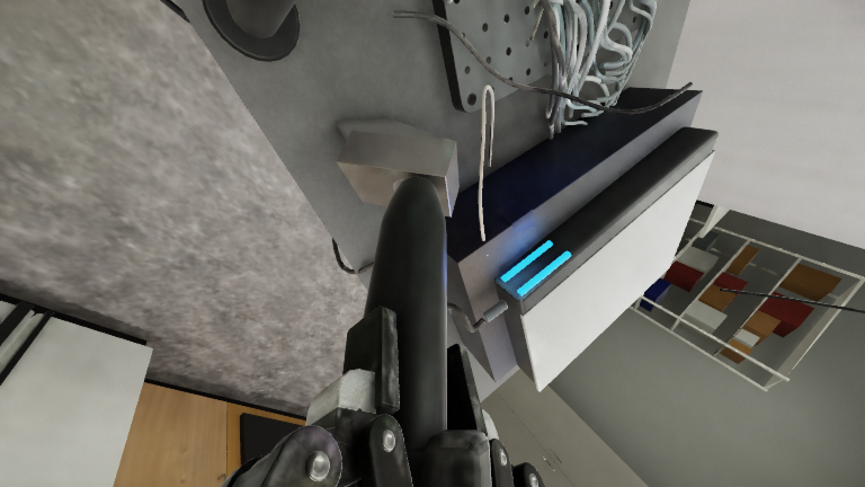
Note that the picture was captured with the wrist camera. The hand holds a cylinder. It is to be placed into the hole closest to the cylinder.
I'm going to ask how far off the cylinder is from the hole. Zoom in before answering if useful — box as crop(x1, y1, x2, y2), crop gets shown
crop(250, 100, 520, 370)
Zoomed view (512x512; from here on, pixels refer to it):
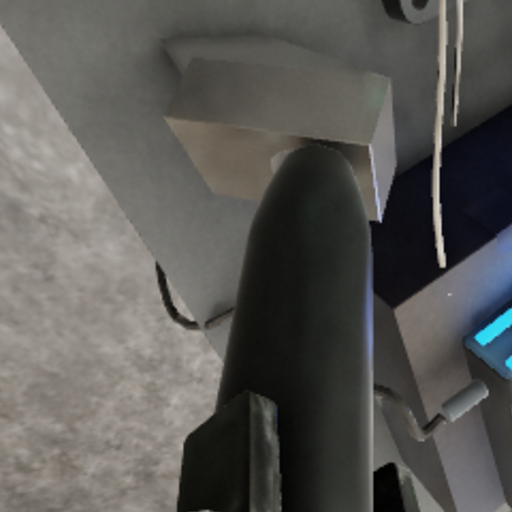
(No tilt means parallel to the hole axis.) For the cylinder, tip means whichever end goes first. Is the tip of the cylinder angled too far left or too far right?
Too far left
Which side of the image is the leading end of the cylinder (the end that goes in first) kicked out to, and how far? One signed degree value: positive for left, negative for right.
10°
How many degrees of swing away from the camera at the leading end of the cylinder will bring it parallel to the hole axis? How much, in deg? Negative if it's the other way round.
-16
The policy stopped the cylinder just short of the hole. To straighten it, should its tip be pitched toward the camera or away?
Its tip should be pitched toward the camera.
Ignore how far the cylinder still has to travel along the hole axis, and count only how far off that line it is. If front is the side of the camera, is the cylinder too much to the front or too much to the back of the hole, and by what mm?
Too much to the front, 13 mm.
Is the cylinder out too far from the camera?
No
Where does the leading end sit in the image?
(316, 170)
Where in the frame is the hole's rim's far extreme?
(306, 197)
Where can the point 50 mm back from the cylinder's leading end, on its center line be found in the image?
(306, 289)
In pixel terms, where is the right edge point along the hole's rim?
(355, 192)
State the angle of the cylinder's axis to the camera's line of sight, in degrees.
43°
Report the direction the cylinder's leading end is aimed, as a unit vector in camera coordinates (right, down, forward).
[0.03, -0.81, 0.58]
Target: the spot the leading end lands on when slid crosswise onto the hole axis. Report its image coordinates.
(310, 187)
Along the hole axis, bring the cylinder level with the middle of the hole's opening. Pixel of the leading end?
(320, 159)
